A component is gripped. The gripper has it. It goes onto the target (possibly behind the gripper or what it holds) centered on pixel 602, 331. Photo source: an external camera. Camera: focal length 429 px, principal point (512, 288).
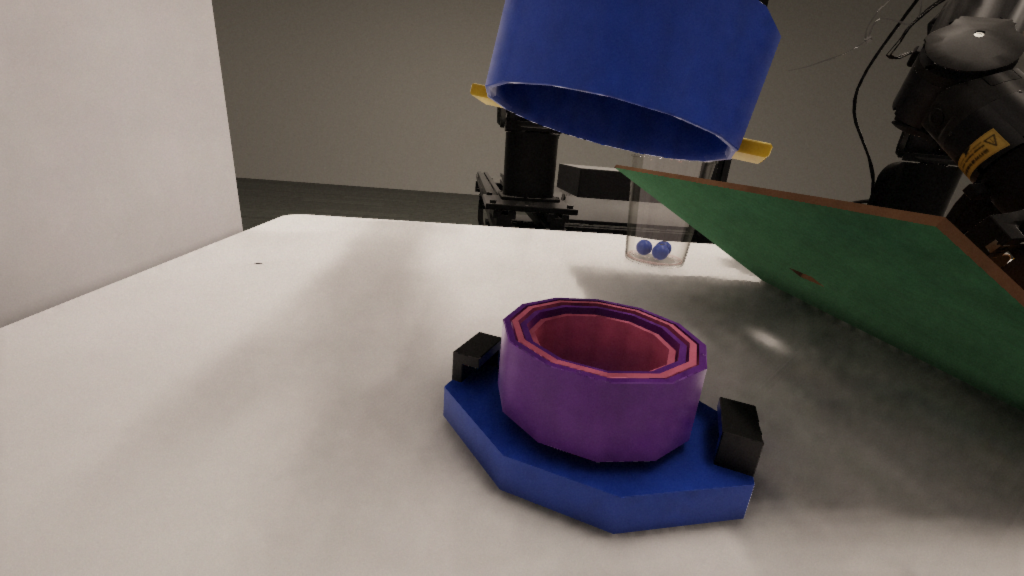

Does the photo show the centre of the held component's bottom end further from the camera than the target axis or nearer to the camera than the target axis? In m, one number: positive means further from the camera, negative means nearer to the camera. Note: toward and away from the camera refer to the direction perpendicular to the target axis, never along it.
0.0055
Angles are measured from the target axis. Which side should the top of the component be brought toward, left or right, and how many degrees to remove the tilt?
Left, 9°
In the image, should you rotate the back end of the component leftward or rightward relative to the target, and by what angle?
Leftward, 9°
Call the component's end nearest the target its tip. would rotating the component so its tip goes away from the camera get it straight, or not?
yes
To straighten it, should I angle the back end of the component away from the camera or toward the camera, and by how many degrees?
Toward the camera, 7 degrees
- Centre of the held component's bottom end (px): (605, 127)
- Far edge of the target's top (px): (604, 300)
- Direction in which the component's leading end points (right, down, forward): [-0.26, 0.94, 0.22]
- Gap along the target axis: 0.0601 m
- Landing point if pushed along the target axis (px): (577, 321)
